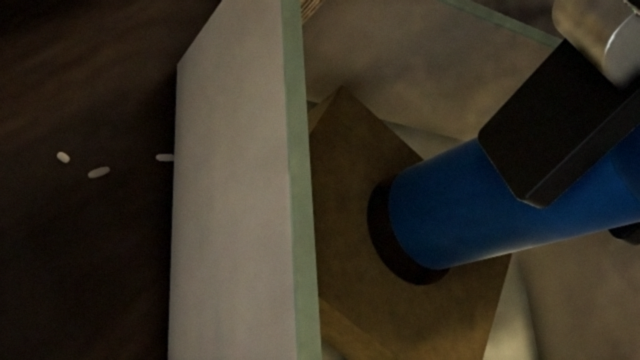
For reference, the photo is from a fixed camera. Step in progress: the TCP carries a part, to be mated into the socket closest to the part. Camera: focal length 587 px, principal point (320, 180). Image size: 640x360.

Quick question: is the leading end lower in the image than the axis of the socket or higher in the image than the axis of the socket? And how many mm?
Higher, 1.3 mm
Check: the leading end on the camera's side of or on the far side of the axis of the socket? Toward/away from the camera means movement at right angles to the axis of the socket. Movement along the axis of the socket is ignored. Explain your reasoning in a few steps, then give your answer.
Leading end at (428, 216), socket at (413, 228)
Gap along the axis ≈ 3.7 mm
Pushed straight in, it lands at (419, 220)
Its miss has a component of 8.3 px away from the camera
Scale that way ≈ 2.52 px/mm
Offset = 8.3 / 2.52 = 3.3 mm
Final answer: Far side
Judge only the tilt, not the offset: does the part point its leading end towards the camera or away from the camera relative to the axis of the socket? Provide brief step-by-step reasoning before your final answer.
Leading end at (428, 216)
50 mm back along its center line: (596, 159)
If it were straight, that would be at (587, 147)
The difference has a component of 3.6 px away from the camera
At about 2.39 px/mm, that's 3.6 / 2.39 = 1.5 mm
Its tail end leans asin(1.5 / 50) = 2° that way, so its leading end points towards the camera
Final answer: Towards
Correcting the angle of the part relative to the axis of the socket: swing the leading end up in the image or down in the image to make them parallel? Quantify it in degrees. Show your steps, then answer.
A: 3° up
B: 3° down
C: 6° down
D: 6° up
Leading end at (428, 216)
50 mm back along its center line: (596, 159)
If it were straight, that would be at (587, 147)
The difference has a component of 14.1 px down in the image
At about 4.77 px/mm, that's 14.1 / 4.77 = 3.0 mm
Its tail end leans asin(3.0 / 50) = 3° that way, so its leading end points up in the image
Final answer: B
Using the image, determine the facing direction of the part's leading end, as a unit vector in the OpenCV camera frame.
[-0.58, 0.29, 0.76]
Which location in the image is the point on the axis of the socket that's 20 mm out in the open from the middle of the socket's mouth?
(465, 206)
